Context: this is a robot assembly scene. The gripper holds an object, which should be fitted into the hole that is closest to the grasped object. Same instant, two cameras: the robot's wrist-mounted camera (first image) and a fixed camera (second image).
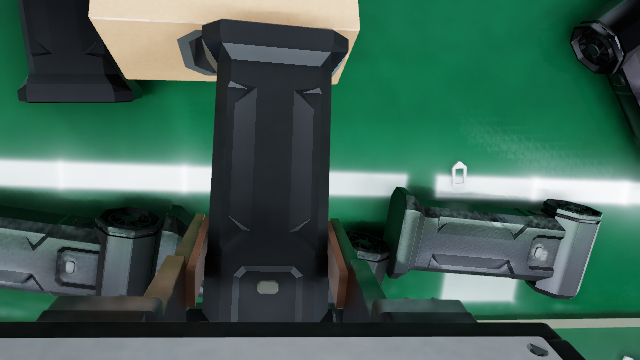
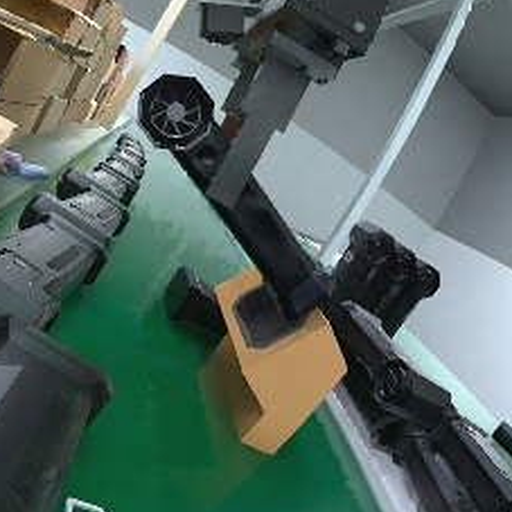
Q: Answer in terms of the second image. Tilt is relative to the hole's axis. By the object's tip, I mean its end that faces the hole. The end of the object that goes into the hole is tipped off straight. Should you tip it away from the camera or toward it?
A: away
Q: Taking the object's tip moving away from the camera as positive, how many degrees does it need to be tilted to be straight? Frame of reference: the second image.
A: 3°
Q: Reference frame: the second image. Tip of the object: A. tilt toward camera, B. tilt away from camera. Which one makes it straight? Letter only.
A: B
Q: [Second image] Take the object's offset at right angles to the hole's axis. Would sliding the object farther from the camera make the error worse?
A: No
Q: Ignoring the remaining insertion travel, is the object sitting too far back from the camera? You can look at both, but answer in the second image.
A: No.
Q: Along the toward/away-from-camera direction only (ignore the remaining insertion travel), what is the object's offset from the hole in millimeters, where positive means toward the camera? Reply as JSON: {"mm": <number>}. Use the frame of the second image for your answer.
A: {"mm": 6.1}
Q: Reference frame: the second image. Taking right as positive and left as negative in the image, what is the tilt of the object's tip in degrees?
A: 8°
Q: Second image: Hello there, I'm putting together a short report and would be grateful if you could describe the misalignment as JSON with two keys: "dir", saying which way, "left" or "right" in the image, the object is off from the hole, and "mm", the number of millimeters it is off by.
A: {"dir": "right", "mm": 24.6}
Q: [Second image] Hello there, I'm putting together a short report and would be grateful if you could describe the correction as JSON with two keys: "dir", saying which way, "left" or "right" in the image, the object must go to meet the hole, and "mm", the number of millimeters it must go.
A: {"dir": "left", "mm": 24.6}
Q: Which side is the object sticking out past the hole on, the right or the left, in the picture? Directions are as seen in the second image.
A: right
